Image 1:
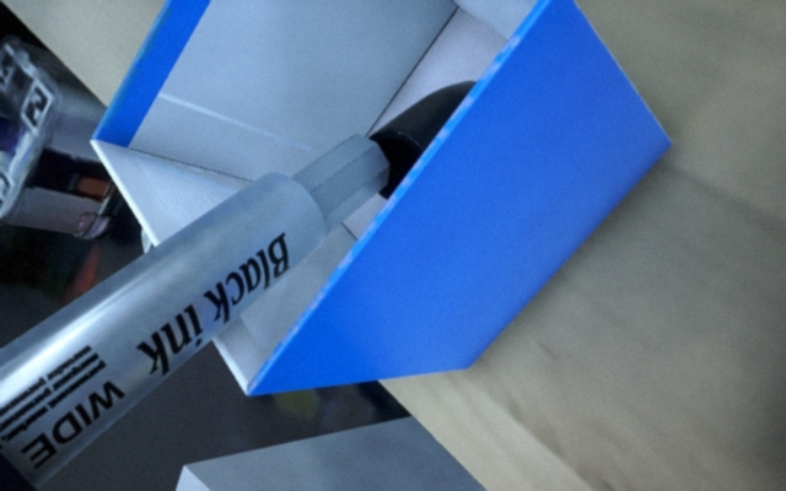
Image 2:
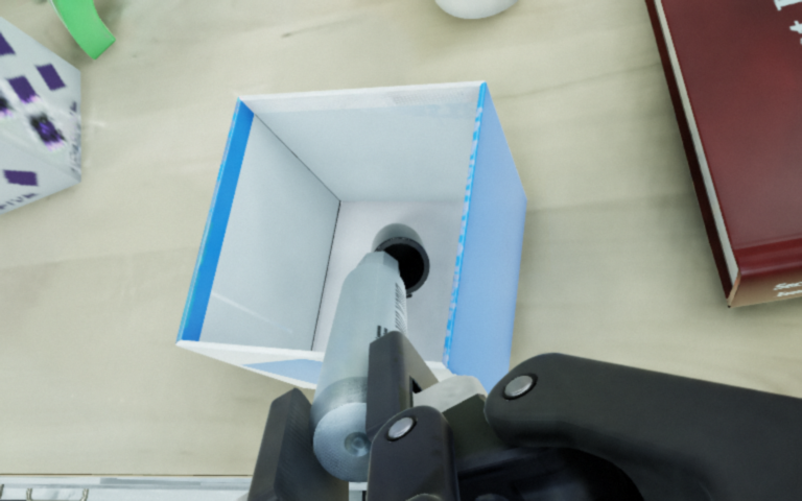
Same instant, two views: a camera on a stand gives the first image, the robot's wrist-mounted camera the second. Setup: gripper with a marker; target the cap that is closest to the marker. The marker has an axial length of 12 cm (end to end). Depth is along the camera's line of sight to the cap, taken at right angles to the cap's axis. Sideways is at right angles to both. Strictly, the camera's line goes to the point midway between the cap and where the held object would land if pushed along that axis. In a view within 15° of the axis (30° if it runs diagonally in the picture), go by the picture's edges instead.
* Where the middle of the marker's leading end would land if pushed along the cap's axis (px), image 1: (370, 158)
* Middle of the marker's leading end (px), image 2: (378, 272)
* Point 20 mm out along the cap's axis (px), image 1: (354, 206)
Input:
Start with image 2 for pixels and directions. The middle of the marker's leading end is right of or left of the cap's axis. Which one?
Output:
Left
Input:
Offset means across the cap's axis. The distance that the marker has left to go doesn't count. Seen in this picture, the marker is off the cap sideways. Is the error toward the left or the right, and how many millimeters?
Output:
Toward the left, 8 mm
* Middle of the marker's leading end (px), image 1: (364, 162)
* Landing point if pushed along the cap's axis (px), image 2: (378, 270)
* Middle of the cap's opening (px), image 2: (400, 267)
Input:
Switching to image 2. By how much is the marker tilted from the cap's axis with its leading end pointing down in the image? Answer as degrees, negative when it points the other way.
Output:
-2
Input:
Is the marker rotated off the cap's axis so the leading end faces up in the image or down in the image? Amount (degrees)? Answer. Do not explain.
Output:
Up, 2°
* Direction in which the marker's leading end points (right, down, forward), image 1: [0.54, -0.53, 0.65]
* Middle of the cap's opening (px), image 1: (396, 169)
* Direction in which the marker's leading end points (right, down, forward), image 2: [0.00, -0.26, 0.97]
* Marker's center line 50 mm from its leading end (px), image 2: (373, 321)
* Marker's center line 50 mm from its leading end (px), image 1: (226, 268)
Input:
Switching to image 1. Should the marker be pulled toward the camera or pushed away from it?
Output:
pulled
